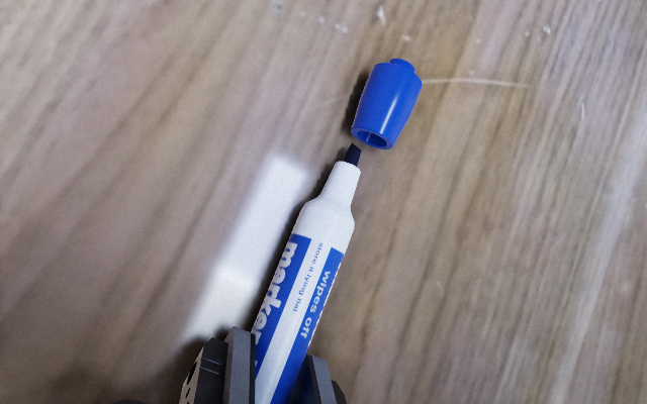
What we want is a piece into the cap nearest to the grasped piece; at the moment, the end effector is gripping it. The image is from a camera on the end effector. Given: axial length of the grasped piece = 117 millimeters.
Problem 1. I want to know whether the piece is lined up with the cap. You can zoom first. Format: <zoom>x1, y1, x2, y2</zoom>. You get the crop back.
<zoom>290, 100, 410, 220</zoom>
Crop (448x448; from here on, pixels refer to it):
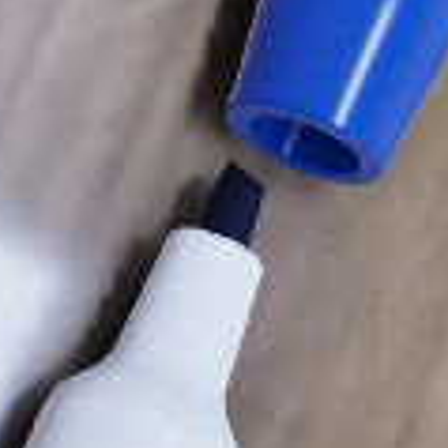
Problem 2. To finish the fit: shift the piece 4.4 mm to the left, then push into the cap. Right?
Not yet. That move goes the wrong way. Shift the piece 4.4 mm to the right. Then push it straight in.
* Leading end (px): (243, 160)
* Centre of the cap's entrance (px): (303, 146)
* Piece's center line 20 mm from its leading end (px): (162, 363)
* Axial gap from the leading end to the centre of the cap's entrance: 2.9 mm
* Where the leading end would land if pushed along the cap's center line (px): (255, 131)
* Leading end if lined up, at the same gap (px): (291, 175)
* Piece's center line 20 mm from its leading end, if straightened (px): (158, 362)
